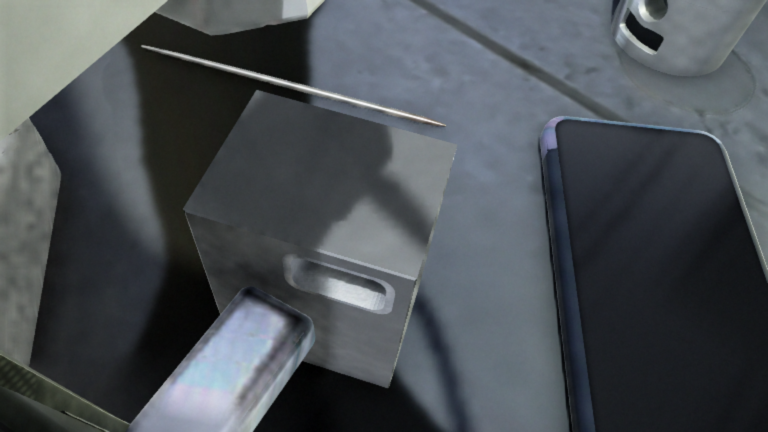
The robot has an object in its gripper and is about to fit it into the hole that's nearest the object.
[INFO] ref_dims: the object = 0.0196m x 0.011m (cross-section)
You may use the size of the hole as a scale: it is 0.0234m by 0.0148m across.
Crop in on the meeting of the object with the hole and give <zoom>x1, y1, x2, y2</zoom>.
<zoom>120, 102, 450, 432</zoom>
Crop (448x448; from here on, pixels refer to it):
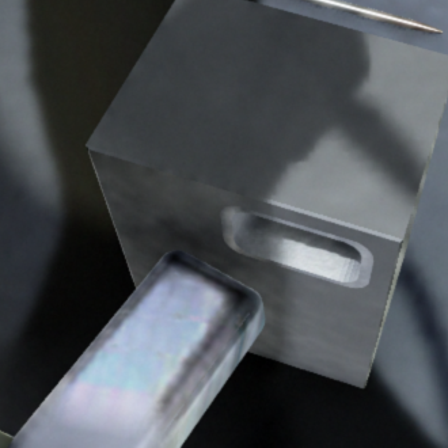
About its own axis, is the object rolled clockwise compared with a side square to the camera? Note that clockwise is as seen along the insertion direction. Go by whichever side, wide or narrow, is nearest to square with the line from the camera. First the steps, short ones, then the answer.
Across its leading end, its midline runs from (177, 254) to (269, 306)
Square to the camera, that would run from (177, 246) to (267, 313)
So it's rolled about 22° anticlockwise
Answer: no
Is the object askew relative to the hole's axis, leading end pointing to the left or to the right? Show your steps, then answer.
Leading end at (222, 279)
20 mm back along its center line: (146, 379)
If it were straight, that would be at (173, 392)
The difference has a component of 29.5 px to the left
At about 6.51 px/mm, that's 29.5 / 6.51 = 4.5 mm
Its rear end leans asin(4.5 / 20) = 13° that way, so its leading end points to the right
Answer: right
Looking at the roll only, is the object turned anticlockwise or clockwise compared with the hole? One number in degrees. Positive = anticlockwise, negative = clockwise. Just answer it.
3
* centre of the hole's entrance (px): (295, 248)
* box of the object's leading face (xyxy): [175, 244, 270, 314]
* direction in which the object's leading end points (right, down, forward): [0.50, -0.70, 0.51]
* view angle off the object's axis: 72°
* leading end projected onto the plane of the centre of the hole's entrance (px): (243, 232)
